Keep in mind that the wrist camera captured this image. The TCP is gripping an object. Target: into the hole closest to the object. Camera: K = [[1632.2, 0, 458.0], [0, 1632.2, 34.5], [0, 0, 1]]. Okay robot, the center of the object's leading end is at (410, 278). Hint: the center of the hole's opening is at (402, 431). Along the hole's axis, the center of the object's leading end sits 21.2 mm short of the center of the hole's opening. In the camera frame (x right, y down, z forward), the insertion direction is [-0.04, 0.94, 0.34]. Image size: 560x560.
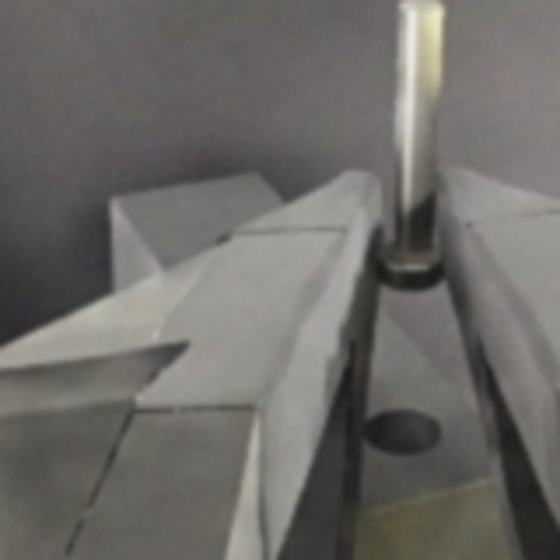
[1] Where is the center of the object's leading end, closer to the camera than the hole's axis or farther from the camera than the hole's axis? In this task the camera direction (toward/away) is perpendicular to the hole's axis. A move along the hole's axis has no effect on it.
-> closer
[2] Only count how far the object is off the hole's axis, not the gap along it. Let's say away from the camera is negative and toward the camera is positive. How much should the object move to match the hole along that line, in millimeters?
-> -5.0 mm
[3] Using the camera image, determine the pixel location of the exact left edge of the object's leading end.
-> (376, 277)
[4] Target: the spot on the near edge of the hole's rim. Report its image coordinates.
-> (402, 455)
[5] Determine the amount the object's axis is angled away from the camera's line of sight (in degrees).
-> 63°
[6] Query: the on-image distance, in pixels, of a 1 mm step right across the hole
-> 9.3
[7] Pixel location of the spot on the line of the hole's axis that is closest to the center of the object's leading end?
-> (408, 254)
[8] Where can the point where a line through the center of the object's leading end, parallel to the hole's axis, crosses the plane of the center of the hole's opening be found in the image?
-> (404, 459)
